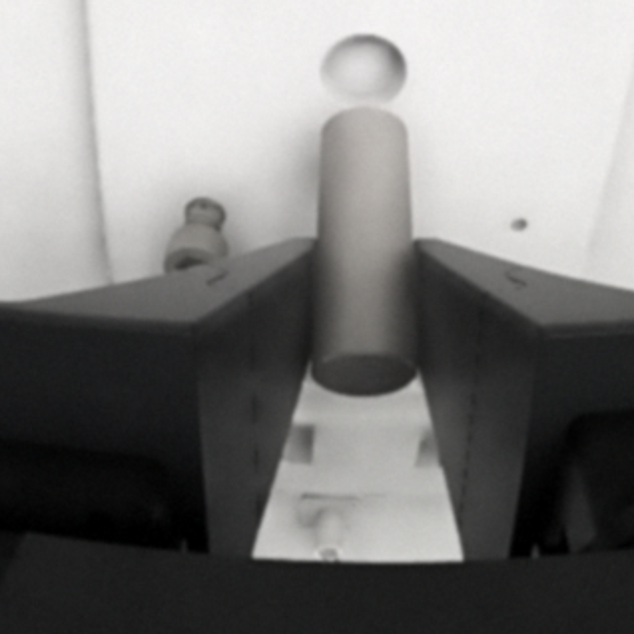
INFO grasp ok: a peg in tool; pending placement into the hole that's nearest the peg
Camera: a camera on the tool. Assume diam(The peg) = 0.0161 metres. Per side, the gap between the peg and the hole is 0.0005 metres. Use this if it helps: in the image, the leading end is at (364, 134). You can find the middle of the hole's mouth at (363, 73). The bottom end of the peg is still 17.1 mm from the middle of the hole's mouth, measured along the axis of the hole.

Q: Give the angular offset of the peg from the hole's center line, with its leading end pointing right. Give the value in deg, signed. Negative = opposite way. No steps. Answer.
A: +1.4

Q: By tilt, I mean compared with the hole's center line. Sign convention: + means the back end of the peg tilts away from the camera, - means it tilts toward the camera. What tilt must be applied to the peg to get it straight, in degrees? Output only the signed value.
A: -16.1

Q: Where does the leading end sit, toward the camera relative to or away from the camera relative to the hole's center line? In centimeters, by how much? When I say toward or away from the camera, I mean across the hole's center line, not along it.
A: Away, 0.33 cm

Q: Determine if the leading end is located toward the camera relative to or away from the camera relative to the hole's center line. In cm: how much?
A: Away, 0.33 cm
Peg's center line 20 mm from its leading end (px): (364, 222)
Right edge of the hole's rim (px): (407, 70)
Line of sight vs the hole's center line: 29.1°
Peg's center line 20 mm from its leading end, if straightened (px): (366, 199)
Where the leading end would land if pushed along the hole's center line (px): (362, 87)
